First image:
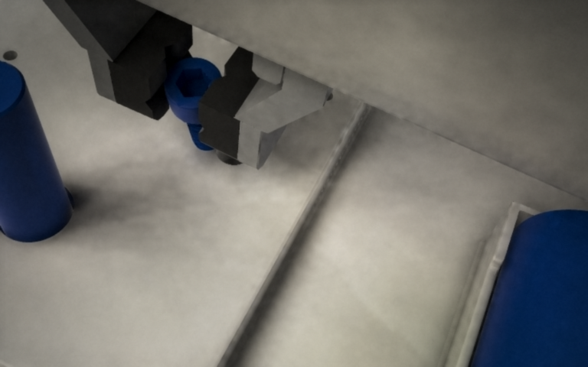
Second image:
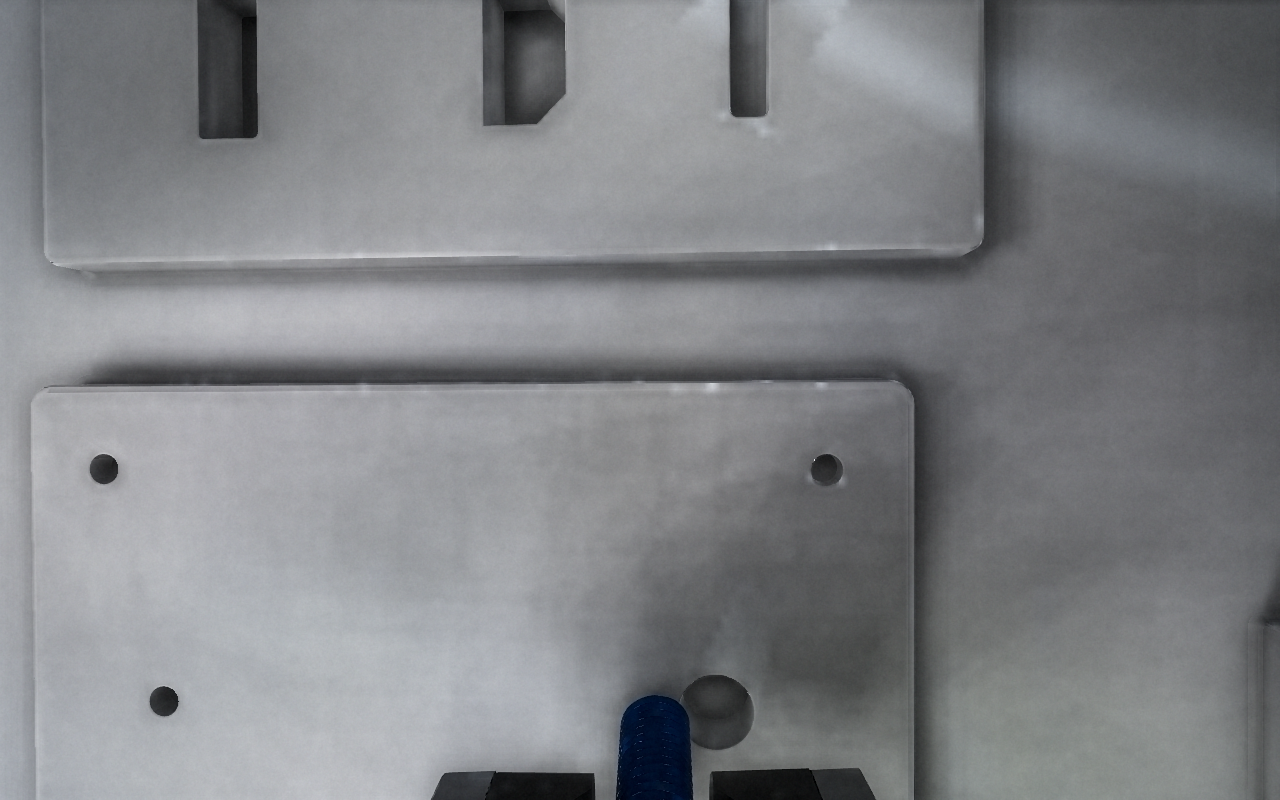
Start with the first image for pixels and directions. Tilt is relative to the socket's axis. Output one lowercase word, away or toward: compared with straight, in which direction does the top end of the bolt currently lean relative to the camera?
toward
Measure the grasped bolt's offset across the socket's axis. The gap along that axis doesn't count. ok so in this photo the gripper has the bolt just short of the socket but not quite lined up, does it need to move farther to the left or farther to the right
farther to the right
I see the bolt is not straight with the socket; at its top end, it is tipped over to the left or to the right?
It is tipped to the left.
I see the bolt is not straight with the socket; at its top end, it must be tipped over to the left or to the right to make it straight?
It must be tipped to the right.
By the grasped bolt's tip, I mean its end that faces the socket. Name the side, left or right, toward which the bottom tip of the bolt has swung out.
right
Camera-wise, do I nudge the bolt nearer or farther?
nearer
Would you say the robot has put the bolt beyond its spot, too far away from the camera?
Yes
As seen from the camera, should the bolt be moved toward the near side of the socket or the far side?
near
